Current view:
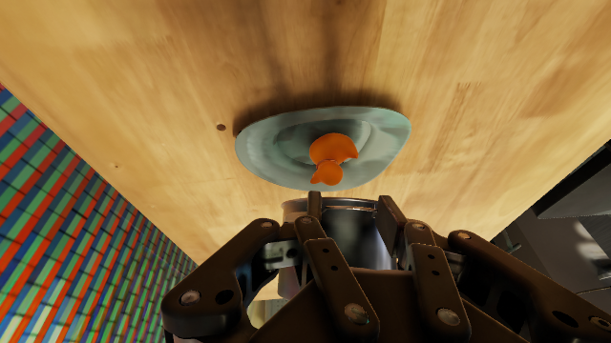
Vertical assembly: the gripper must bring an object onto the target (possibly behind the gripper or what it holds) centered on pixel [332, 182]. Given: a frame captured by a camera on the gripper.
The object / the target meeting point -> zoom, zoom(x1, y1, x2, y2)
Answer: zoom(230, 110, 410, 290)
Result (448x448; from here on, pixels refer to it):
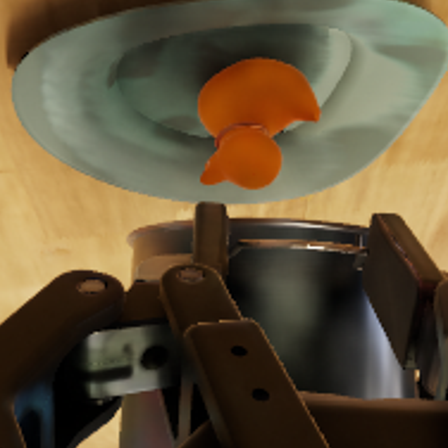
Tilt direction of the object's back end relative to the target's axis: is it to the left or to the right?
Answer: Left
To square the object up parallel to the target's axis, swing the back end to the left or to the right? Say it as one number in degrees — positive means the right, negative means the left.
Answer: 11
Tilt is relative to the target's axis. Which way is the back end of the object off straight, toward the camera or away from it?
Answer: Away from the camera, by 20°.
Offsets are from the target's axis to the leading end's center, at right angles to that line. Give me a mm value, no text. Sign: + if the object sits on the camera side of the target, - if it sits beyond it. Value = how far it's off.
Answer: 8.8
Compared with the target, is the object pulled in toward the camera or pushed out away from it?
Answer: Pulled in
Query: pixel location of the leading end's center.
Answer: (268, 245)
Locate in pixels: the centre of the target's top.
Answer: (255, 181)
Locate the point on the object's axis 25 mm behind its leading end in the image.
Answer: (267, 321)
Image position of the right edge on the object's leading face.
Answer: (418, 249)
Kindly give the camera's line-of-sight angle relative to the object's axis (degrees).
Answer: 81°
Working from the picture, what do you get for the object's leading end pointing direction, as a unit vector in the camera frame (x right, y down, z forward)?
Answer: [0.05, -0.95, 0.30]
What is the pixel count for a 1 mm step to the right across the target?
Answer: 2.6
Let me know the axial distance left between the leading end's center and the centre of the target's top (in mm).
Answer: 33.4 mm
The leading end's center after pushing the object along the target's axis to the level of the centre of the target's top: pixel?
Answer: (255, 167)
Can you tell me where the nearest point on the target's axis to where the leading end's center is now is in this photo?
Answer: (268, 258)
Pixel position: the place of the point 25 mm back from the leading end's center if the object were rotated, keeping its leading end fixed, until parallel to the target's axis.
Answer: (280, 314)
